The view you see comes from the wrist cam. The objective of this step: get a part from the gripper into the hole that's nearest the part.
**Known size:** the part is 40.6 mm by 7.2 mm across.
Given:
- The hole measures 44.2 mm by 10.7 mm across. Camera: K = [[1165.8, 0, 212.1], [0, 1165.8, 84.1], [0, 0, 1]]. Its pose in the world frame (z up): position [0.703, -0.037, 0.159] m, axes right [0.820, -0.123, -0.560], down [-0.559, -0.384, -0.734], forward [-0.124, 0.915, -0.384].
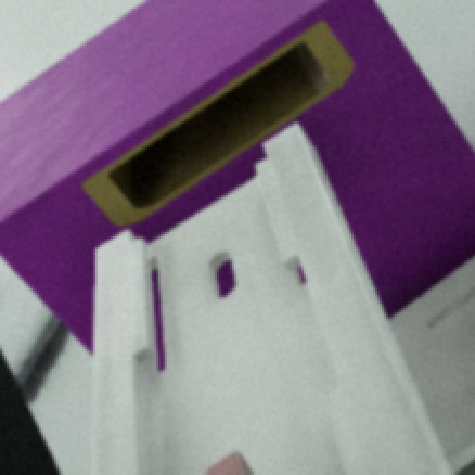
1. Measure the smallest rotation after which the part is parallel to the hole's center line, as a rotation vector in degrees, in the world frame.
[4, 0, 0]

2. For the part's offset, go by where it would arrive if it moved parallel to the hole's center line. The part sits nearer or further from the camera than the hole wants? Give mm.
Further, 1.3 mm.

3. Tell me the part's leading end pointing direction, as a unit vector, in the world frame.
[0.01, 1.00, -0.06]

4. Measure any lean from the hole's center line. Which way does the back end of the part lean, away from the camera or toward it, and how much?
Toward the camera, 3 degrees.

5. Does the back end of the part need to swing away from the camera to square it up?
Yes

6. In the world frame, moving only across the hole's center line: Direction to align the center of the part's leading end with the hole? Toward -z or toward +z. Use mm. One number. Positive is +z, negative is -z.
-0.8

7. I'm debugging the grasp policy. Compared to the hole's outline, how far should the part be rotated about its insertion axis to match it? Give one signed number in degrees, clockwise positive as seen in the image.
-2°

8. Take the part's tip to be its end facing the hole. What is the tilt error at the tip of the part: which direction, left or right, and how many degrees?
Right, 2°
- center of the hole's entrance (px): [219, 129]
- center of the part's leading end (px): [205, 200]
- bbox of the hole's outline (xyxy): [108, 44, 327, 206]
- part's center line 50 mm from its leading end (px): [235, 369]
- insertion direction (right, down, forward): [-0.12, -0.38, 0.91]
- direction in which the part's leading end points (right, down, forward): [-0.08, -0.34, 0.94]
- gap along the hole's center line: 22.0 mm
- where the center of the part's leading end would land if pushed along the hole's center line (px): [191, 143]
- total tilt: 4°
